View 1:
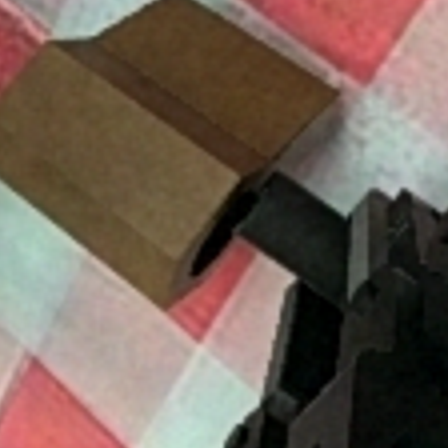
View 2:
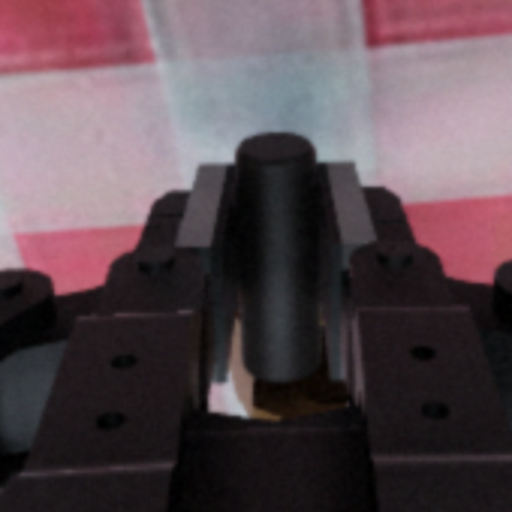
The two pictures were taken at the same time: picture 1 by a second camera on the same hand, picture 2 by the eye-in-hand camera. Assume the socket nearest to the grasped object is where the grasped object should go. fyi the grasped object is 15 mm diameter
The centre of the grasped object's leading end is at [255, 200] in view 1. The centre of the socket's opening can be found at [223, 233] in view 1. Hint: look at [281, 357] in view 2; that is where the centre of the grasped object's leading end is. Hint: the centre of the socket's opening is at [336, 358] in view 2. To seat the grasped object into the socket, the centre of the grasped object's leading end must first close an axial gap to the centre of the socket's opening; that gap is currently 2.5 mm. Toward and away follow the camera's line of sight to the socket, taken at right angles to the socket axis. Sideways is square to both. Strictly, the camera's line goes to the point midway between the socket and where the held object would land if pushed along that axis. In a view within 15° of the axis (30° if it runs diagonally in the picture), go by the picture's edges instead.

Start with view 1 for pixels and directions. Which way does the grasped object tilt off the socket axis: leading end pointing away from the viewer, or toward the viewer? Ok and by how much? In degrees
toward, 16°
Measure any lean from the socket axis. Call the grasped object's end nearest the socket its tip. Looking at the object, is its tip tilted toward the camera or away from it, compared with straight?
toward
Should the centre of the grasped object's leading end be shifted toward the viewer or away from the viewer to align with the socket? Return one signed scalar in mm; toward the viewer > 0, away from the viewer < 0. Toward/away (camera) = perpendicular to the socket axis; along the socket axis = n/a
-4.8
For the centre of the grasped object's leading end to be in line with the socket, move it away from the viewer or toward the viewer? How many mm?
away, 4.8 mm
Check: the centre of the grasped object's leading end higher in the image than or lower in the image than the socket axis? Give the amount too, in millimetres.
higher, 8.7 mm
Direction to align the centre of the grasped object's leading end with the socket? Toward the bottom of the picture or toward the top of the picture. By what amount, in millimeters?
down, 8.7 mm
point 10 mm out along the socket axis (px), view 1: [264, 264]
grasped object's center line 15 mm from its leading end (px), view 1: [320, 246]
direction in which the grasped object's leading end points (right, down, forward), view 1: [-0.82, -0.58, 0.01]
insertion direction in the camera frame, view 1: [-0.80, -0.53, 0.28]
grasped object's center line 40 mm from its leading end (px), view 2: [275, 159]
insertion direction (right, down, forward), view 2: [0.12, 0.81, 0.57]
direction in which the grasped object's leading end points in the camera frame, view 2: [0.01, 0.94, 0.34]
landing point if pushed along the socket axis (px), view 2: [283, 366]
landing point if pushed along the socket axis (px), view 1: [245, 192]
